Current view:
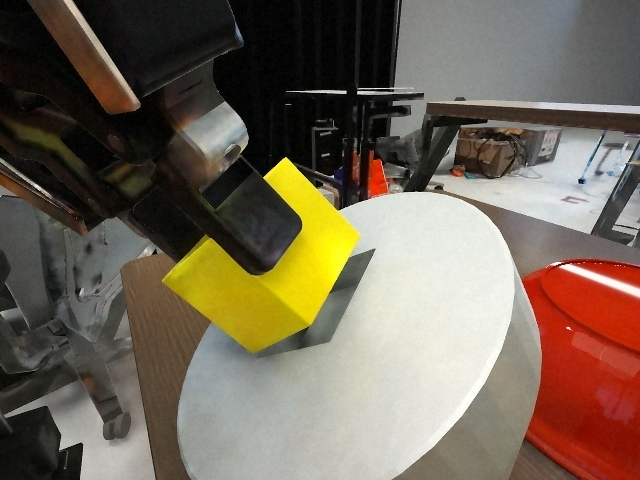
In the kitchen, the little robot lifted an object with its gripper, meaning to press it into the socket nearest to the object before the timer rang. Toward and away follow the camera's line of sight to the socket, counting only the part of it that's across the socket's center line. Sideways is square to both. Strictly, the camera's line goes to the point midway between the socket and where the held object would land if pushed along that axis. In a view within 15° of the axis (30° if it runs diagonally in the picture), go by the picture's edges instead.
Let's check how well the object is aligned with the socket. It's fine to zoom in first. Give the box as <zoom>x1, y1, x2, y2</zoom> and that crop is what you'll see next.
<zoom>180, 220, 400, 440</zoom>
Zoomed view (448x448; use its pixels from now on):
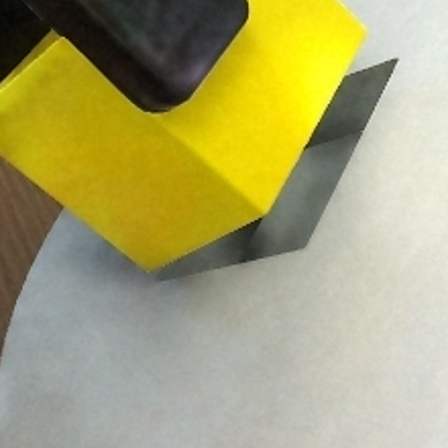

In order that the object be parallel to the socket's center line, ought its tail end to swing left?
no

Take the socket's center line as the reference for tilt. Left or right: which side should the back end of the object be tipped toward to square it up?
Right

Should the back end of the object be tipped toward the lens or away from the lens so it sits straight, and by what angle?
Toward the lens, 10°

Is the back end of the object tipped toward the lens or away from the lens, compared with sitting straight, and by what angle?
Away from the lens, 10°

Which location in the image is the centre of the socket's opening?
[281, 165]

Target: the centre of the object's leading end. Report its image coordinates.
[262, 148]

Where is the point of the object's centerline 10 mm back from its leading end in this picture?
[221, 109]

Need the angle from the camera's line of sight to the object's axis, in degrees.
68

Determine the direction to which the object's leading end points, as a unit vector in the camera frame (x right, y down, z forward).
[0.67, 0.68, 0.29]

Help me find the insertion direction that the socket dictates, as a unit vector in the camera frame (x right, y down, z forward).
[0.53, 0.72, 0.44]

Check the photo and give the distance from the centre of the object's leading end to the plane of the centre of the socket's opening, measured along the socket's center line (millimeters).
6.2

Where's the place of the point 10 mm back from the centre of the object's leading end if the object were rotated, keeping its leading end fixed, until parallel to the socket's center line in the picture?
[228, 107]

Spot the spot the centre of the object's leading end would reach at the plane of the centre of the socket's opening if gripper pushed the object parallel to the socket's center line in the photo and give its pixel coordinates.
[281, 171]

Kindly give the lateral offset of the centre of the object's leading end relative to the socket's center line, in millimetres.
1.7
